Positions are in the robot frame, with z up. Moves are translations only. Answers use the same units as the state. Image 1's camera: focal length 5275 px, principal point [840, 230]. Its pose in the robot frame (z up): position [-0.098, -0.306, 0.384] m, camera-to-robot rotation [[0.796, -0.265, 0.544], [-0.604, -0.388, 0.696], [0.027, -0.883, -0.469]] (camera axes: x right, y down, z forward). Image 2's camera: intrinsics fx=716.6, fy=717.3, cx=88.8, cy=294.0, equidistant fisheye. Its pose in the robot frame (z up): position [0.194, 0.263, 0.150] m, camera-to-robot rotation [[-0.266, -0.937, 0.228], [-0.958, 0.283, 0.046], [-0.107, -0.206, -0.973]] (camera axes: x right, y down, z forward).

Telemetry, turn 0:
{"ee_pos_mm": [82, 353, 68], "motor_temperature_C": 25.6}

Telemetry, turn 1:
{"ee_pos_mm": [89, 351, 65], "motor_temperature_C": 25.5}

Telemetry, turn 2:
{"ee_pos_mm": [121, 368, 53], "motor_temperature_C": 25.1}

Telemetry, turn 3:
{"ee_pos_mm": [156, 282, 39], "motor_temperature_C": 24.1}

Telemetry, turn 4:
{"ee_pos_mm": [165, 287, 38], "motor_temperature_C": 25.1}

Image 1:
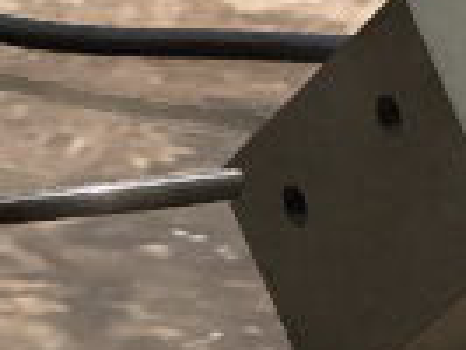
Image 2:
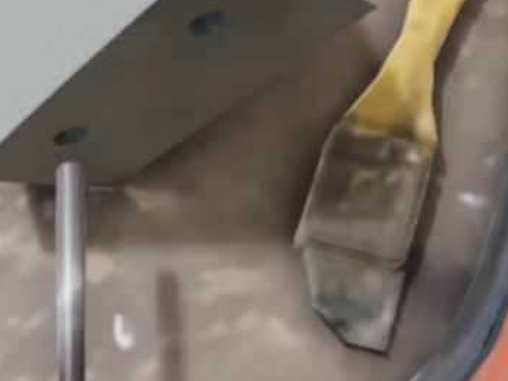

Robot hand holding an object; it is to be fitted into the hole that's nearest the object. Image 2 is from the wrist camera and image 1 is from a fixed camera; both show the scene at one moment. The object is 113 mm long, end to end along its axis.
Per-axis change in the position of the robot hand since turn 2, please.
[44, -81, -15]

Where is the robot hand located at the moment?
[165, 287, 38]

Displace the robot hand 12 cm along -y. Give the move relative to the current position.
[0, -120, 0]

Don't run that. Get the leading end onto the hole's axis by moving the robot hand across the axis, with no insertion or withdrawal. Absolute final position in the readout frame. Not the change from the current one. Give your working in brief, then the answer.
Now at [165, 287, 38]
Move by [0, -1, -5]
x: 165 + 0 = 165
y: 287 - 1 = 286
z: 38 - 5 = 33
Answer: [165, 286, 33]
